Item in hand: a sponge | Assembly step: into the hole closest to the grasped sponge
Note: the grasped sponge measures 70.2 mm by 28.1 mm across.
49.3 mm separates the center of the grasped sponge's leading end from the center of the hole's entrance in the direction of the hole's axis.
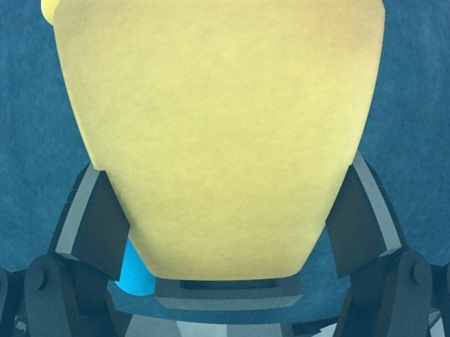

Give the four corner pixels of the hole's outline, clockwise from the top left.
[183, 253], [275, 251], [280, 287], [179, 288]
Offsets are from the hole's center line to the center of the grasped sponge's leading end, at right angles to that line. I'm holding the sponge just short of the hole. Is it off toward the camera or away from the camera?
It's off toward the camera.
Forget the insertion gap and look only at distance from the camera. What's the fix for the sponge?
Move it away from the camera.
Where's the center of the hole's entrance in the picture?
[229, 270]
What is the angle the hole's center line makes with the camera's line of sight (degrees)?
23 degrees
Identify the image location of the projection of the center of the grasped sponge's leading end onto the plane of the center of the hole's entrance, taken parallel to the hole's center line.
[226, 287]
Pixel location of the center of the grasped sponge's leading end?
[224, 256]
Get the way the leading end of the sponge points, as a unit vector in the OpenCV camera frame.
[0.03, 0.75, 0.66]
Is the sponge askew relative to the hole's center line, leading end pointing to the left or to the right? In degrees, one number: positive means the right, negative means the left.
-1
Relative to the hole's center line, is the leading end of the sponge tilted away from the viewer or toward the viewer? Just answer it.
toward
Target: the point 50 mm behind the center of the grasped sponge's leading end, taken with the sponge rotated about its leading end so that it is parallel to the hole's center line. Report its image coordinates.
[221, 185]
